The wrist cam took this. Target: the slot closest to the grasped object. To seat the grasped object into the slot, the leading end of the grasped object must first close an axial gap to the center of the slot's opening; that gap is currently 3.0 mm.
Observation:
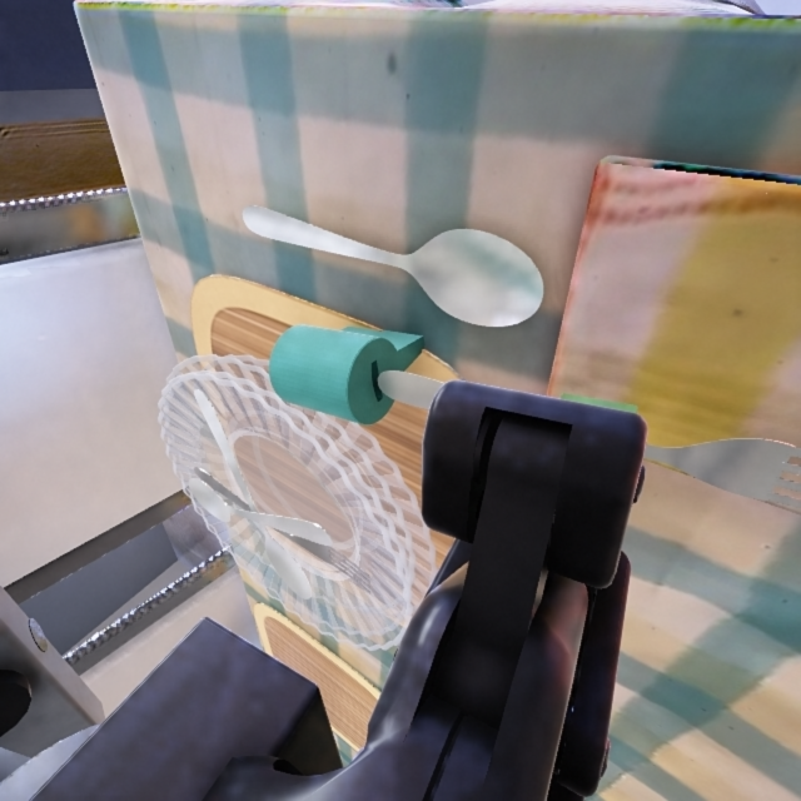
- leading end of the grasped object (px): (378, 382)
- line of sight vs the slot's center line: 55 degrees
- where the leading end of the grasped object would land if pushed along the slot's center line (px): (372, 380)
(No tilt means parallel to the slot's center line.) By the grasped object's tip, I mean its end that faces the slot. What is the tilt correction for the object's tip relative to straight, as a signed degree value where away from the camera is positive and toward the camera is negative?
+5°
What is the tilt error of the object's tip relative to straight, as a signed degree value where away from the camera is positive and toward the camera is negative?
-5°
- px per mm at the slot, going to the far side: 1.3
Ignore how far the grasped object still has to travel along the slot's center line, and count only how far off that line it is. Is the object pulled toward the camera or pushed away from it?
pulled
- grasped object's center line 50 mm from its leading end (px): (491, 408)
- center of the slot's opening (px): (376, 382)
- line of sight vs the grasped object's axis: 60 degrees
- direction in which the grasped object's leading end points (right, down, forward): [-0.87, -0.21, 0.44]
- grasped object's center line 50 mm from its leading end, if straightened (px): (487, 407)
